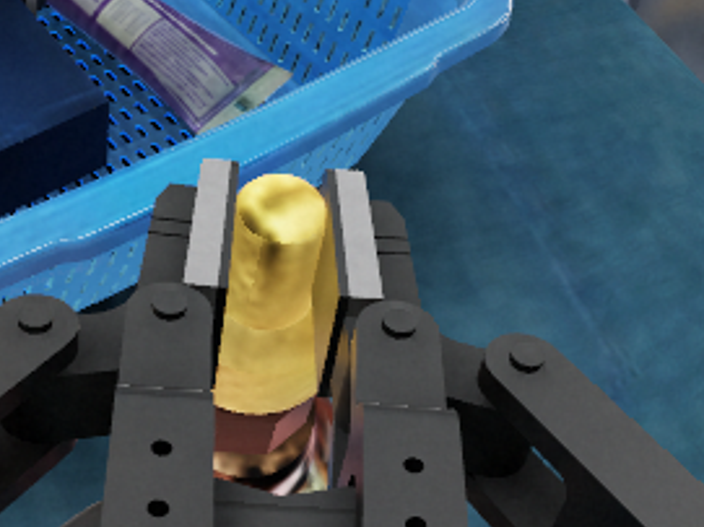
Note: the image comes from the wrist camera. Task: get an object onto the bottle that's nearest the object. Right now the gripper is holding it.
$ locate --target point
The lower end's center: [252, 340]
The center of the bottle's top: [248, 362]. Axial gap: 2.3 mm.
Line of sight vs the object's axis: 31.0 deg
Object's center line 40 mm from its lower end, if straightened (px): [281, 216]
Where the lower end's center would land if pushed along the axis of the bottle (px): [251, 346]
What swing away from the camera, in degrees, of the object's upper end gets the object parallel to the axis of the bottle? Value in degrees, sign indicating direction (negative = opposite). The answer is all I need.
2.8
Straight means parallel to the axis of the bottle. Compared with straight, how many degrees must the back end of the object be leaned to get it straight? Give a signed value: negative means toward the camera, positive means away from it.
+2.8°
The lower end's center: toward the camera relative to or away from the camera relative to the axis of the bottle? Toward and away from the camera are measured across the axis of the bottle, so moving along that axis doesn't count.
Away
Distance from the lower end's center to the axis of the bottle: 4 mm
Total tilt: 2.8 deg
